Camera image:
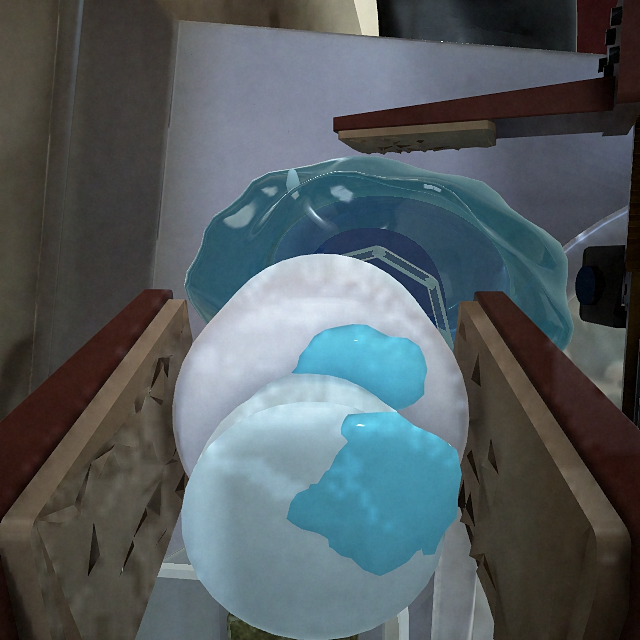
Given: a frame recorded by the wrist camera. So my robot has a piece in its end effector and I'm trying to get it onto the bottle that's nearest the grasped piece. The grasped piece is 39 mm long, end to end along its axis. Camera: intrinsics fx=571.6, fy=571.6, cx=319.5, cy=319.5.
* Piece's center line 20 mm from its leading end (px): (319,423)
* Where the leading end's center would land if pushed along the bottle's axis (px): (327,361)
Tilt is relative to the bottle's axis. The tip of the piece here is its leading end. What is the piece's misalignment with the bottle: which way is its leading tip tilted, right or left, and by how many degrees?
Left, 8 degrees
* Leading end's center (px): (322,366)
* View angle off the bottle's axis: 9 deg
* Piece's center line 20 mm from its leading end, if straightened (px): (292,403)
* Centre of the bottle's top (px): (362,335)
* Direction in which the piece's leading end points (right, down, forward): [0.02, -0.21, 0.98]
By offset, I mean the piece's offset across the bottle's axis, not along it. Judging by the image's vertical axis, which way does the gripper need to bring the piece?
Up
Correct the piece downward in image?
No
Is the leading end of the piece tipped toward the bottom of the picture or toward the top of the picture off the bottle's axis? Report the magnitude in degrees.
6 deg up
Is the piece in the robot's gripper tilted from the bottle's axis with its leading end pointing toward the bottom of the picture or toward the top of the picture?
Up
